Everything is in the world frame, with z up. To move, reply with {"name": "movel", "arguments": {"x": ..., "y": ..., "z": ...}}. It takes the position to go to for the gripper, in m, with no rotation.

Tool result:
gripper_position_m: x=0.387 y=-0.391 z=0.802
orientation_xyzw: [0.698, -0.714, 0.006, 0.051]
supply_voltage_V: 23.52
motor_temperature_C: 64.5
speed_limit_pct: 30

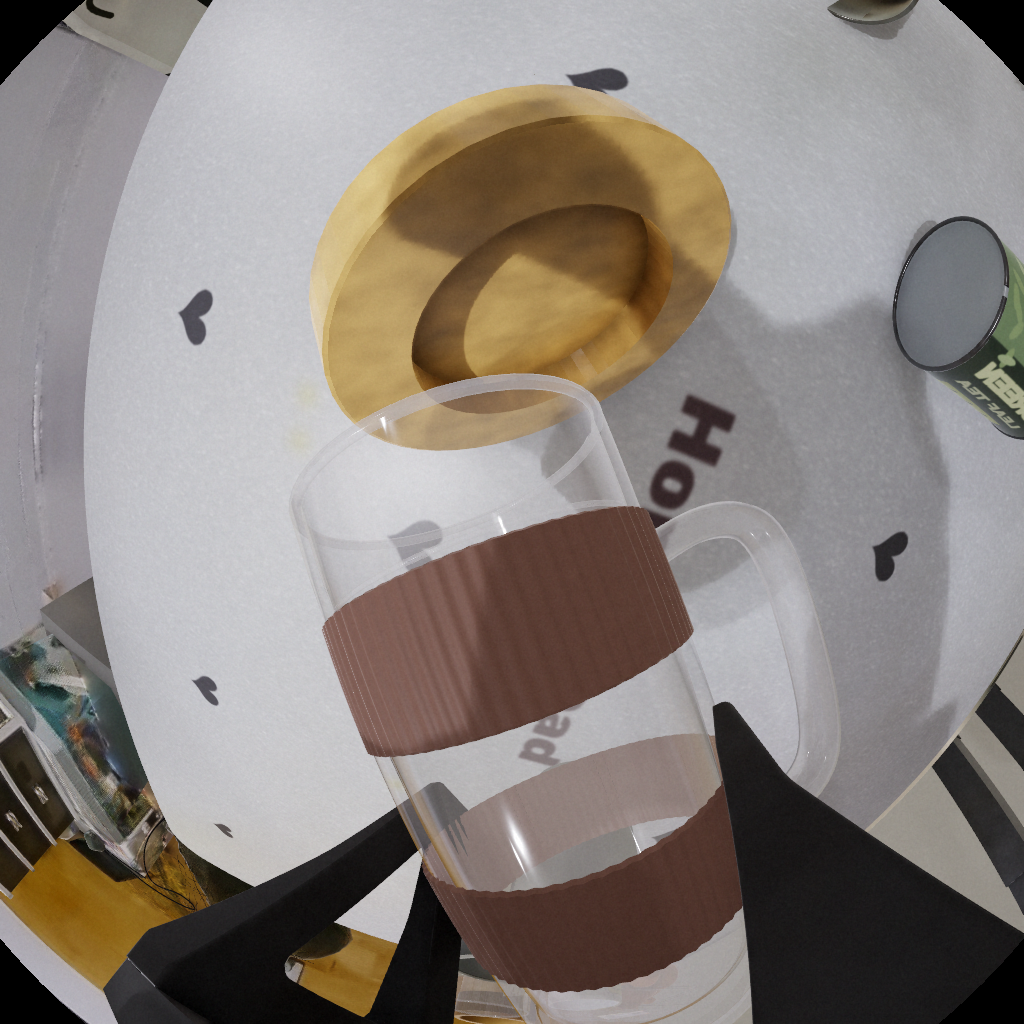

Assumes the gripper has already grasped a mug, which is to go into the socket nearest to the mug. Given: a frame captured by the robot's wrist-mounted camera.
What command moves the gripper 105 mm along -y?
{"name": "movel", "arguments": {"x": 0.387, "y": -0.496, "z": 0.802}}
